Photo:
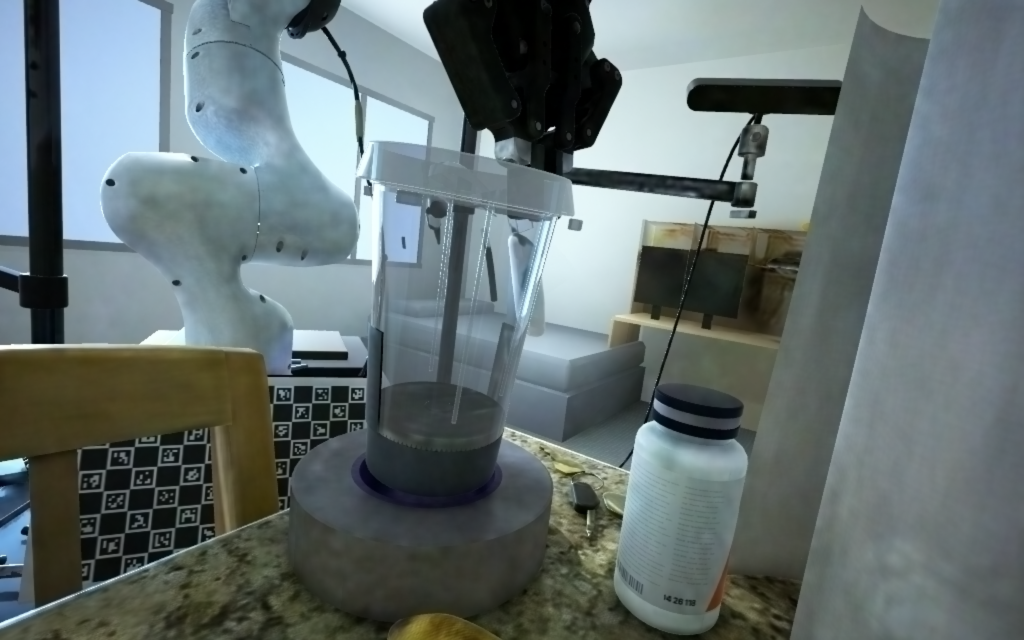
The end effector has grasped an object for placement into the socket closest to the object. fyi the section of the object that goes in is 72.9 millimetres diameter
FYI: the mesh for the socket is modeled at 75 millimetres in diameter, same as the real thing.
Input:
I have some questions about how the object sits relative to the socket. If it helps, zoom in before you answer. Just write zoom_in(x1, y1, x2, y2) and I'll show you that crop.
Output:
zoom_in(280, 70, 850, 640)
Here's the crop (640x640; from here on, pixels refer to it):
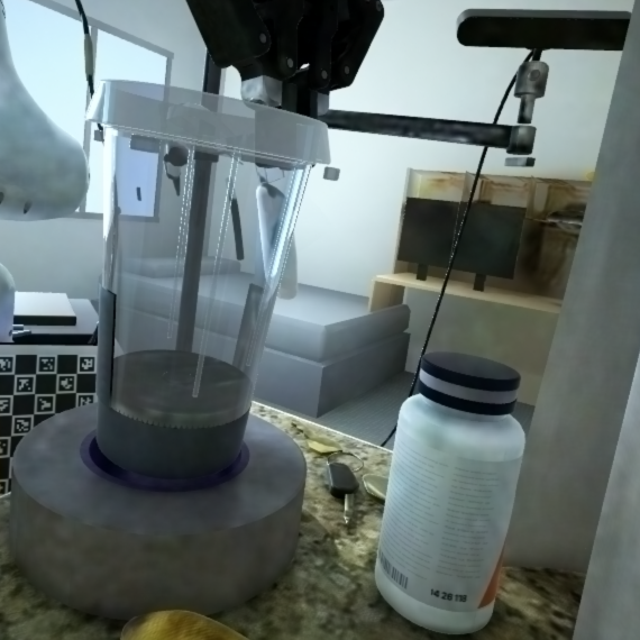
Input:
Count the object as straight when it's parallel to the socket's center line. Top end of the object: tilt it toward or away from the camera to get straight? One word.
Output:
away
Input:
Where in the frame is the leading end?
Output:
(170, 438)
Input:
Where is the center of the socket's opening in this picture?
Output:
(167, 447)
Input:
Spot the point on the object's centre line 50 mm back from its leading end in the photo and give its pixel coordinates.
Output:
(183, 343)
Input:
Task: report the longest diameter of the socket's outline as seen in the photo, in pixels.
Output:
153 px
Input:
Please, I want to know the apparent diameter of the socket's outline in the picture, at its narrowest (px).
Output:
69 px
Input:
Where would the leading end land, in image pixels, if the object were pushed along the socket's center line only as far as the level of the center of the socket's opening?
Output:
(168, 450)
